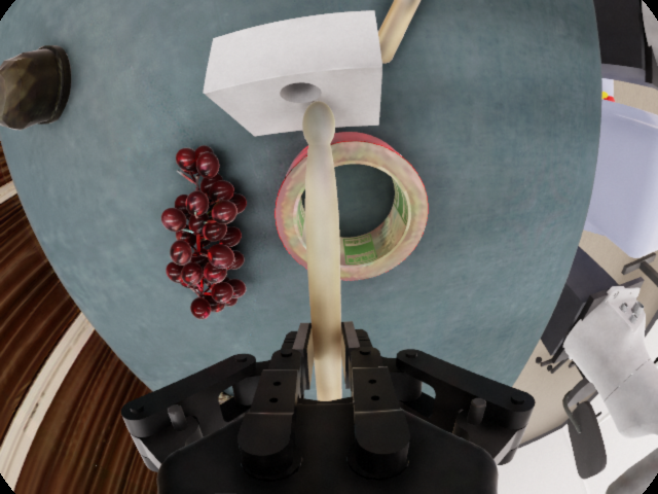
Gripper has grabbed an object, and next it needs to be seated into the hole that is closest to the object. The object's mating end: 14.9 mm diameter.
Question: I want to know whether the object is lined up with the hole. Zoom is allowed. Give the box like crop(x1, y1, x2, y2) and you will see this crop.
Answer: crop(220, 60, 390, 230)
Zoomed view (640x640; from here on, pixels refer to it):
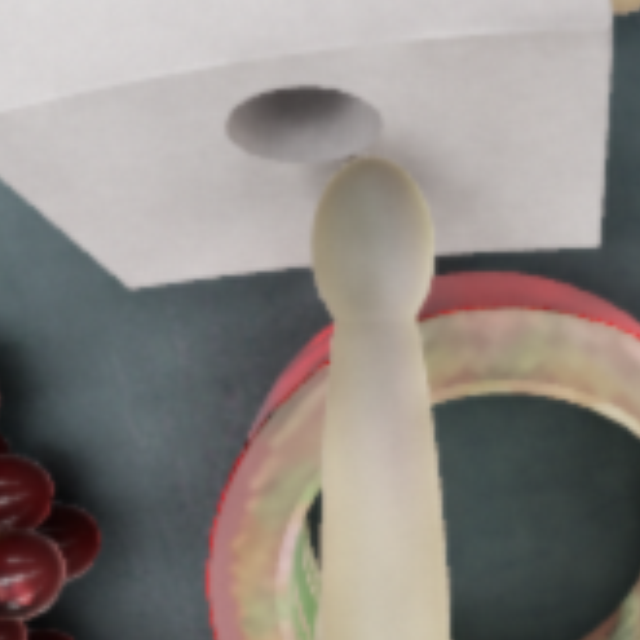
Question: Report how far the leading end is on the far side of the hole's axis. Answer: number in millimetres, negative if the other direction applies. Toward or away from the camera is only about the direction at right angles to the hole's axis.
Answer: 6.9
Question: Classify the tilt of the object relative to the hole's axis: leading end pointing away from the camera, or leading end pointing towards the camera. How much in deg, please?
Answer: Towards, 15°
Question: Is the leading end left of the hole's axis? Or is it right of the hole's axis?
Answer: Right
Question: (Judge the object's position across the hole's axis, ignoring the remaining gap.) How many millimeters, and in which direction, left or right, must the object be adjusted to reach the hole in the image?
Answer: 7.7 mm, left
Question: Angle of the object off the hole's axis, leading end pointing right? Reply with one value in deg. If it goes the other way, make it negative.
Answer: -1
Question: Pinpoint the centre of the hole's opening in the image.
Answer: (303, 127)
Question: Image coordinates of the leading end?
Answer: (369, 156)
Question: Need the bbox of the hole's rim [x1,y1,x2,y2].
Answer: [225, 86, 382, 162]
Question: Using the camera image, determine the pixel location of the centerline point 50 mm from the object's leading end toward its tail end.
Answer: (383, 557)
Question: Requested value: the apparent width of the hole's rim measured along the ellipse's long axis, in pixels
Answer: 157 px
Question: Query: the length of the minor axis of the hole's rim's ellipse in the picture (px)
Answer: 76 px
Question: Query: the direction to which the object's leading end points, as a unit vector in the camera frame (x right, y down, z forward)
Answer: [-0.03, -0.96, -0.29]
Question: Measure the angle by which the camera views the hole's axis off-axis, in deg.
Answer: 59°
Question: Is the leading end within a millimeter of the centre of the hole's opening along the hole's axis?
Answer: Yes
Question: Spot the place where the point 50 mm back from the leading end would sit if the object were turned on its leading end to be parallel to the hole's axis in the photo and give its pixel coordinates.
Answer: (376, 559)
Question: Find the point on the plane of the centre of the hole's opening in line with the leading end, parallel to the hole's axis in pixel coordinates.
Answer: (369, 154)
